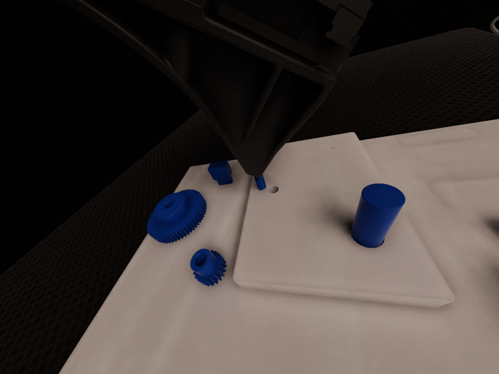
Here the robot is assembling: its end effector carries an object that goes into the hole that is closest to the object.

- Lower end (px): (262, 187)
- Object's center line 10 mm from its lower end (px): (259, 179)
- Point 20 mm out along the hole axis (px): (269, 172)
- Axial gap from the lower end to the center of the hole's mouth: 2 mm
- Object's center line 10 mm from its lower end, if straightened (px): (259, 179)
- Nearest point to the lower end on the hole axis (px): (273, 188)
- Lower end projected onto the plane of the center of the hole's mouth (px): (262, 188)
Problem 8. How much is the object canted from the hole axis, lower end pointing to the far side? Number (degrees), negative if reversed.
0
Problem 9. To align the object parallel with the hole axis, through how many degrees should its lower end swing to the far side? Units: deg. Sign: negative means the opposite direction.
0
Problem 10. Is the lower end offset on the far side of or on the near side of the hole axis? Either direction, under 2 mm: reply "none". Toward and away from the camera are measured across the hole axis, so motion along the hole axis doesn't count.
Far side
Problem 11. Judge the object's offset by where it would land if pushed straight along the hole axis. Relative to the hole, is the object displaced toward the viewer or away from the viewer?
Away from the viewer
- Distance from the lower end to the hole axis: 11 mm
